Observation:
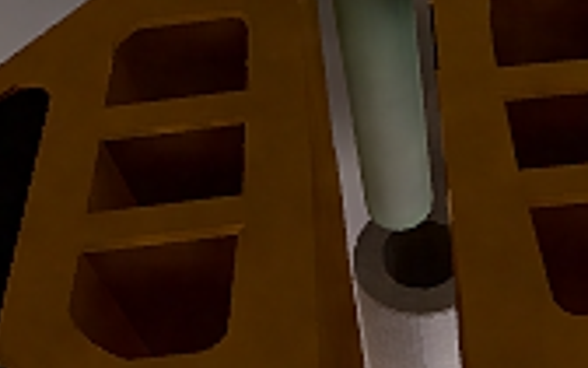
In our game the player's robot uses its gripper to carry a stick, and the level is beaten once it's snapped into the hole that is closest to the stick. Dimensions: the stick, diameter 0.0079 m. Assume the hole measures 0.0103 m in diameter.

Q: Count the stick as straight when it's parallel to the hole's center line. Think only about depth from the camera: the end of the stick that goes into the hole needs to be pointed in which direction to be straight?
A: Toward the camera

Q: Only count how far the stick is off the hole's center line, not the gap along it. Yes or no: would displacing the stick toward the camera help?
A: No

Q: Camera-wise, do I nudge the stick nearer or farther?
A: farther

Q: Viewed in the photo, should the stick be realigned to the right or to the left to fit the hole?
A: Right
